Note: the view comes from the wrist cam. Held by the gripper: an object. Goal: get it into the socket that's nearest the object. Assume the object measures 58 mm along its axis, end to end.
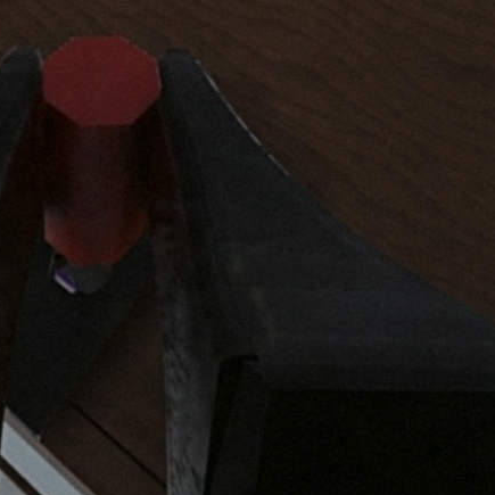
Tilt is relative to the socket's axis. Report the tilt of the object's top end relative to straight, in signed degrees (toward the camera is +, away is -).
-9°

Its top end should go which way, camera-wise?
Toward the camera.

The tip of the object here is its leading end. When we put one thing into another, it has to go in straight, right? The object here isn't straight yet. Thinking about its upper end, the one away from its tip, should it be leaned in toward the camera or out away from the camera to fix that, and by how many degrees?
In toward the camera, 9 degrees.

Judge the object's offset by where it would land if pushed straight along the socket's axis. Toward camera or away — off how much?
4.8 mm toward the camera.

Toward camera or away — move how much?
4.8 mm away from the camera.

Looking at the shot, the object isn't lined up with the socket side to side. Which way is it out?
Right

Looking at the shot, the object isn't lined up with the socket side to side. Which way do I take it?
Left

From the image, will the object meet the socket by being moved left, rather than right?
Yes
